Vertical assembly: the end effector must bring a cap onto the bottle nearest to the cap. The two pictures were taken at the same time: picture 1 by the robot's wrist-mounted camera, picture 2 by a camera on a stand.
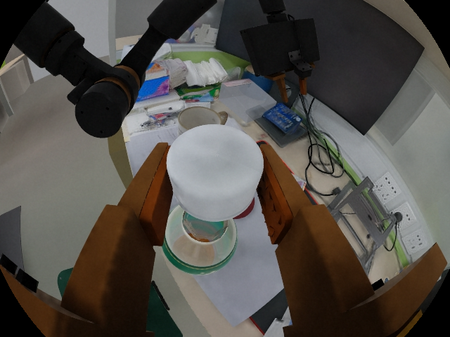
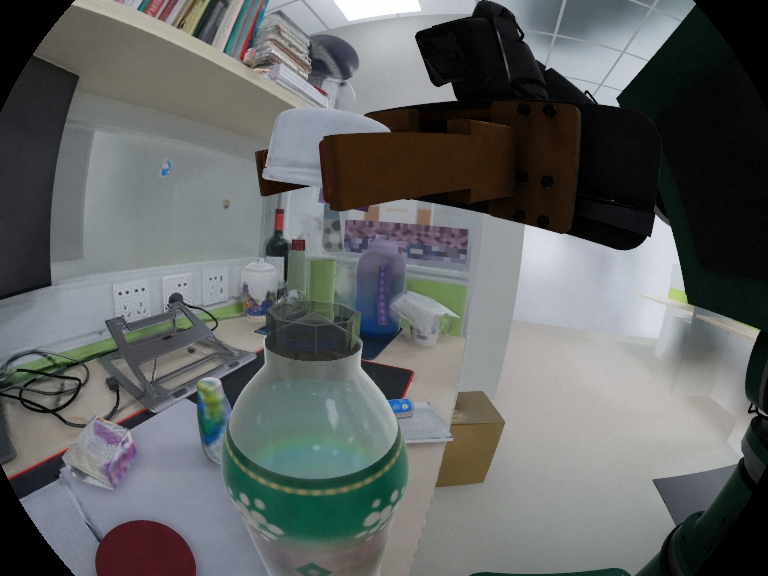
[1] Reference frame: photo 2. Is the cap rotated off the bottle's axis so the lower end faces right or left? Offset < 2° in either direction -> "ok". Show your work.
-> Lower end at [323, 186]
10 mm back along its center line: [330, 147]
If it were straight, that would be at [327, 147]
The difference has a component of 3.0 px right
At about 4.05 px/mm, that's 3.0 / 4.05 = 0.7 mm
Its top leans asin(0.7 / 10) = 4° that way, so its lower end points left
=> left
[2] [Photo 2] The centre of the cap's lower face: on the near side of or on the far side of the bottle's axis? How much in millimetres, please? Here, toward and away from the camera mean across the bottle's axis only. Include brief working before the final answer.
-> Photo 2: lower end at [323, 186], bottle at [314, 310]
Photo 1: lower end at [214, 182], bottle at [207, 214]
Let g be the gap along the axis, d the offset away from photo 2's camera, and s the offset to the right in photo 2
s ≈ 0.3 mm
In photo 2 it looks 30.0 mm out along the axis: 0.96 g + 0.26 d = 30.0
In photo 1 it looks -1.8 mm across the axis (right is positive): 0.98 d - 0.2 s = -1.8
Solving: g = 31.7 mm, d = -1.8 mm
=> 1.8 mm to the near side
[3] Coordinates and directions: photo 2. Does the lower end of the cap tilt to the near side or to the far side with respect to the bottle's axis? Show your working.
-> If it were straight, the cap would be seen about 99° from end-on
It's seen about 91° from end-on
Its top leans 99 - 91 = 8° to the near side, so its lower end points to the far side
=> far side
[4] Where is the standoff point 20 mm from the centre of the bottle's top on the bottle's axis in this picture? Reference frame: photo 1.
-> [213, 198]
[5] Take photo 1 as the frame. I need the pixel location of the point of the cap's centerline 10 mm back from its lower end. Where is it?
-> [214, 165]
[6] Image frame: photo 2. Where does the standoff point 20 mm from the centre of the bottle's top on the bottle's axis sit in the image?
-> [318, 233]
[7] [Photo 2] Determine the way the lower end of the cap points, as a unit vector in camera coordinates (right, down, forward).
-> [-0.19, 0.94, 0.28]
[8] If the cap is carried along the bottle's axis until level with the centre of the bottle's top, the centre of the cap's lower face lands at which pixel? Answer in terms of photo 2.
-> [315, 312]
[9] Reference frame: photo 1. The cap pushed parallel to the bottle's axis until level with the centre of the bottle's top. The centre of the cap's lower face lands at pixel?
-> [204, 213]
